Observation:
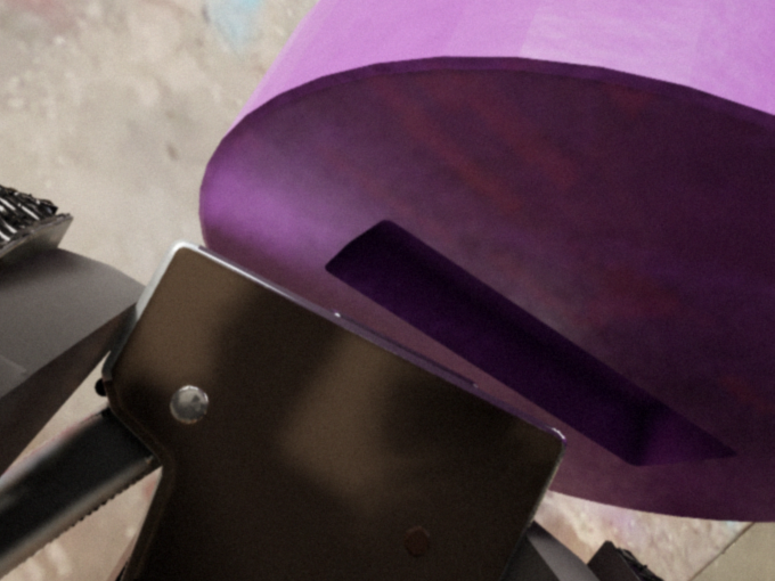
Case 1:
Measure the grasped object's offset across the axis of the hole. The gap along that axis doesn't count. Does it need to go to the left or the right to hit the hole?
right

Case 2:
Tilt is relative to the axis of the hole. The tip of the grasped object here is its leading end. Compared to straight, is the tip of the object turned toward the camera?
Yes

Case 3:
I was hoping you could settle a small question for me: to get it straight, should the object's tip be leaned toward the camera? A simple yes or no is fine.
No

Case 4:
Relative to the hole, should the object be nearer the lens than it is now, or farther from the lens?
Farther

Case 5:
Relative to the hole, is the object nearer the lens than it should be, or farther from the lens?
Nearer

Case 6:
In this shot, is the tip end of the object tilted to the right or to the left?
It's tilted to the right.

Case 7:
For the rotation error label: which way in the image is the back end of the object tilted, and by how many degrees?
Left, 4°

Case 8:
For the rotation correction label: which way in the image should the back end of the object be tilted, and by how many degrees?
Right, 4°
